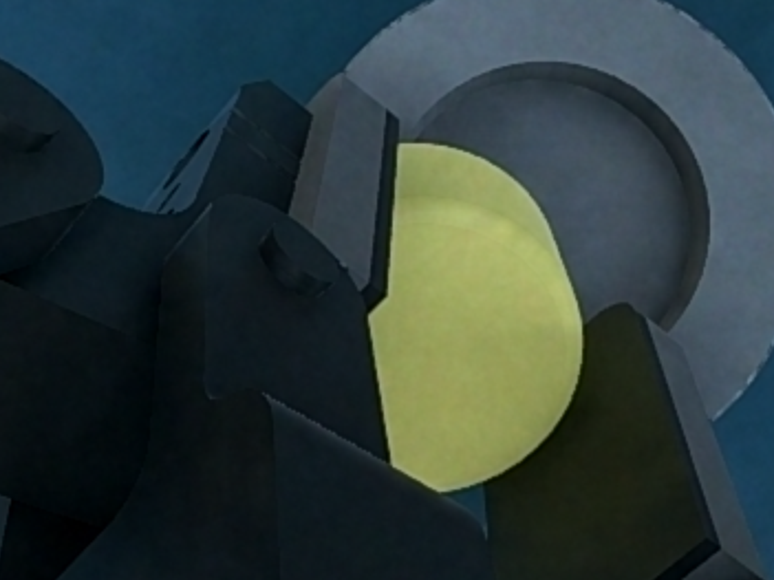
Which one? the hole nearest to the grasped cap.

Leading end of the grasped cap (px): (411, 284)
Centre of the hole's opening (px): (545, 221)
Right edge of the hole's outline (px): (710, 220)
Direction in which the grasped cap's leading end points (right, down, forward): [0.00, -0.37, 0.93]
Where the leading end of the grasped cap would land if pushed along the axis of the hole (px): (411, 288)

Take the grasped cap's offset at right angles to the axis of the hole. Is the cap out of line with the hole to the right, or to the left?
left

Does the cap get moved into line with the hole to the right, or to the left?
right

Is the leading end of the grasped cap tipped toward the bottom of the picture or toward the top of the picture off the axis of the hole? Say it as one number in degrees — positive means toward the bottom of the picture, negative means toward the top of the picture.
-26

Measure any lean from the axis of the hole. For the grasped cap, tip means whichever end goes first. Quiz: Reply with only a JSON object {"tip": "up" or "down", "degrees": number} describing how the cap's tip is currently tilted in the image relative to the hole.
{"tip": "up", "degrees": 26}

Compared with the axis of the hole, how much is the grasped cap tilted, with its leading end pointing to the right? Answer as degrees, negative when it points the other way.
-2

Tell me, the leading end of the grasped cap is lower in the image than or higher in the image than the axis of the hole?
Lower
